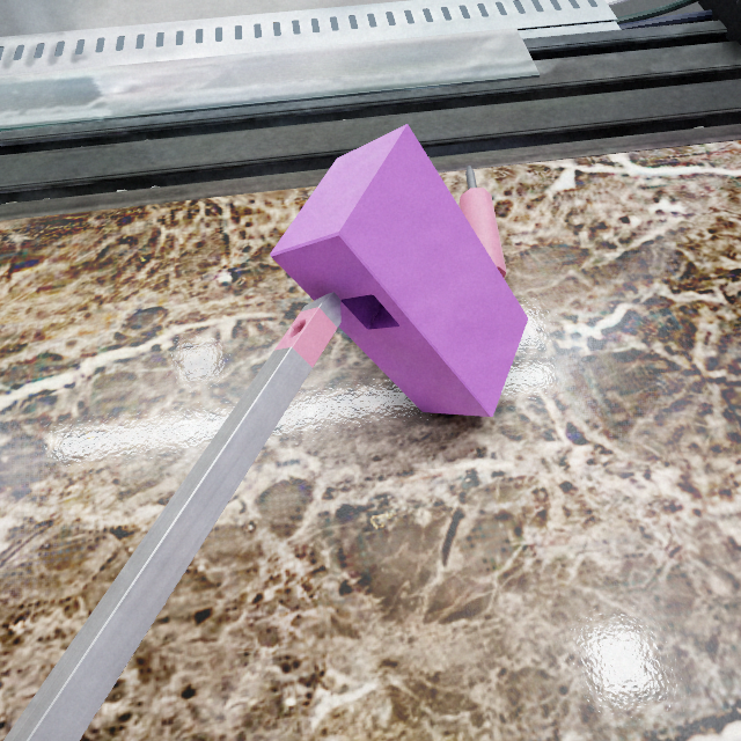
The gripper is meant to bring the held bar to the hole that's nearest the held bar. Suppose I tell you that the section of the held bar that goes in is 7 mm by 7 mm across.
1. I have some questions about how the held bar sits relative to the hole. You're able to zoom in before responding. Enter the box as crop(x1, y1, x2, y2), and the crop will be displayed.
crop(200, 180, 420, 400)
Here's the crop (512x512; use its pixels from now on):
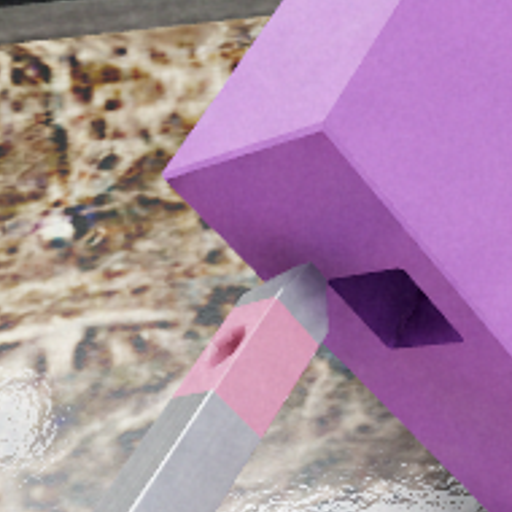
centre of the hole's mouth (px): x=395, y=310
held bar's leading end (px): x=312, y=272
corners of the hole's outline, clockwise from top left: x=324, y=280, x=401, y=267, x=466, y=342, x=389, y=349
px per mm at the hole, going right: 9.5
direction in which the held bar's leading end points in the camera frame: [0.42, -0.76, 0.50]
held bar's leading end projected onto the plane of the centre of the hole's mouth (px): x=321, y=256
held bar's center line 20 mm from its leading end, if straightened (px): x=218, y=429
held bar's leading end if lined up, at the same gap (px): x=386, y=326
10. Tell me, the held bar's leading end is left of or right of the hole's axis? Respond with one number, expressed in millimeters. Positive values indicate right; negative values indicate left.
-9.4
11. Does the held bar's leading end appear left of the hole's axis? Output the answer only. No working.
yes
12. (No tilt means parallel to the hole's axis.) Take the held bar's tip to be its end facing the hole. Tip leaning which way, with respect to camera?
Away from the camera.
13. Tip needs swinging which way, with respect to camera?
Toward the camera.
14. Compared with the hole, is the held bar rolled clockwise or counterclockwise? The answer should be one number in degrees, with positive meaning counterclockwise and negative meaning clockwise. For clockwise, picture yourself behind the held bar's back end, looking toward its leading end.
2
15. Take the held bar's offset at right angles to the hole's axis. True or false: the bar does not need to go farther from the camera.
False
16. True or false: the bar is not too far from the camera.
True
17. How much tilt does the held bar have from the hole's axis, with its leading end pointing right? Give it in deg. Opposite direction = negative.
2
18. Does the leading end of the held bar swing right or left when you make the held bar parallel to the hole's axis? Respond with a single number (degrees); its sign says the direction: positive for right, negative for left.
-2
